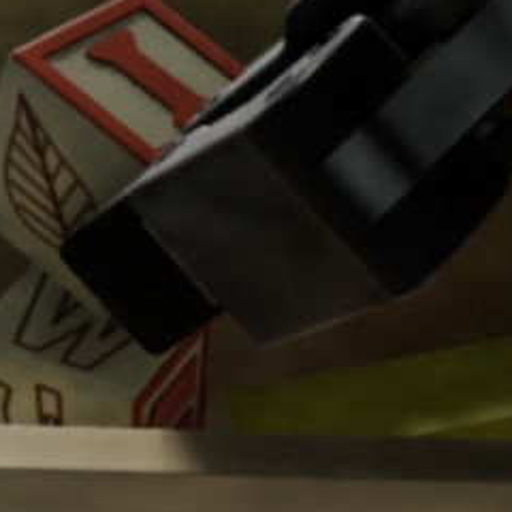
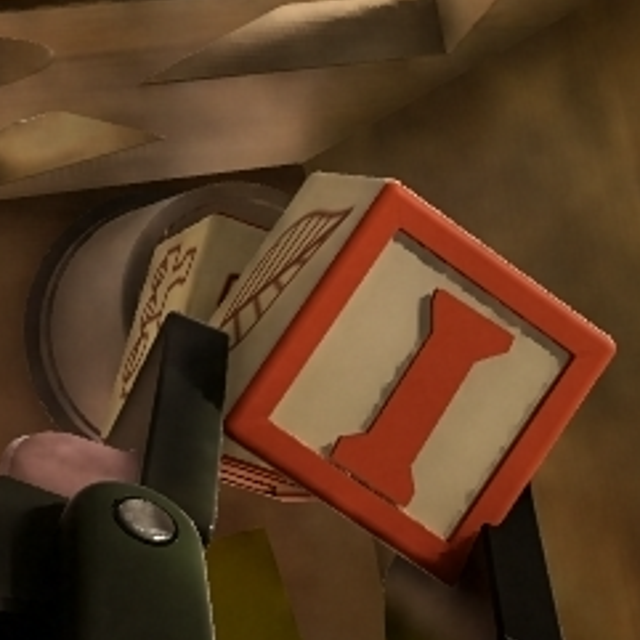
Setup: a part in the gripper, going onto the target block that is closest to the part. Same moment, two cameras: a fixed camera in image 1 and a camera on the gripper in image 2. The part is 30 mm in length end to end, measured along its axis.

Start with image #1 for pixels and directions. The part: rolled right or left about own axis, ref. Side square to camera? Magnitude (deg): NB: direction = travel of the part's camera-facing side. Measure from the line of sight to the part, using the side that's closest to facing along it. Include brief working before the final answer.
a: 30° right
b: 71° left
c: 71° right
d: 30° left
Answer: Across its leading end, its midline runs from x=26, y=166 to x=168, y=284
Square to the camera, that would run from x=2, y=191 to x=190, y=258
So it's rolled about 30° left
Answer: d

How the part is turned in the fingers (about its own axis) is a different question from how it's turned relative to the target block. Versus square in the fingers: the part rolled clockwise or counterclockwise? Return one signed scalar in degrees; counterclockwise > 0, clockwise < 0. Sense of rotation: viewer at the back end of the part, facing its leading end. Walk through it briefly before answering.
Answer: Across its leading end, its midline runs from x=26, y=166 to x=168, y=284
Square in the fingers, that would run from x=14, y=174 to x=180, y=276
So it's rolled about 12° clockwise
Answer: -12

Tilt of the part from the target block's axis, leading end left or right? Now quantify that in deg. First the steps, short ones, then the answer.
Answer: Leading end at x=96, y=224
30 mm back along its center line: x=149, y=76
If it were straight, that would be at x=107, y=55
The difference has a component of 42.6 px right
At about 6.89 px/mm, that's 42.6 / 6.89 = 6.2 mm
Its back end leans asin(6.2 / 30) = 12° that way, so its leading end points left
Answer: Left, 12°

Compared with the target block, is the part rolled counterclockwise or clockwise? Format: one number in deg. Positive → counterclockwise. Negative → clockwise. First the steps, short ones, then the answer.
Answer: Across its leading end, its midline runs from x=26, y=166 to x=168, y=284
Matched to the target block, that would run from x=10, y=178 to x=183, y=272
So it's rolled about 16° clockwise
Answer: -16

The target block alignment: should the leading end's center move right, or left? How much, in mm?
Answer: Left, 0.2 mm

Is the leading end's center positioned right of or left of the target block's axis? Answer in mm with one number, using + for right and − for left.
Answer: 0.2

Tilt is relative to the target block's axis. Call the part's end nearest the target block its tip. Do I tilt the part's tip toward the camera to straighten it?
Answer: Yes.

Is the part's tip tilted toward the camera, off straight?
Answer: No.
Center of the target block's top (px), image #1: x=89, y=320
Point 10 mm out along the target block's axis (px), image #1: x=92, y=266
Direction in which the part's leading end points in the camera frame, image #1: [-0.23, 0.73, 0.65]
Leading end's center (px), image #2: x=341, y=346
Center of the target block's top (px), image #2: x=291, y=356
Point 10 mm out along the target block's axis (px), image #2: x=319, y=349
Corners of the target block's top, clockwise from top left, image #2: x=215, y=207, x=424, y=281, x=367, y=505, x=149, y=436
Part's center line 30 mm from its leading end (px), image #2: x=423, y=387
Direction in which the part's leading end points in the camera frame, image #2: [-0.18, -0.08, 0.98]
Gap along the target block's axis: 17.9 mm
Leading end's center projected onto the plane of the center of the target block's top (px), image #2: x=290, y=358
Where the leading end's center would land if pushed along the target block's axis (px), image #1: x=90, y=321

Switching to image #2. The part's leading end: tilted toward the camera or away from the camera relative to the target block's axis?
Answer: Away
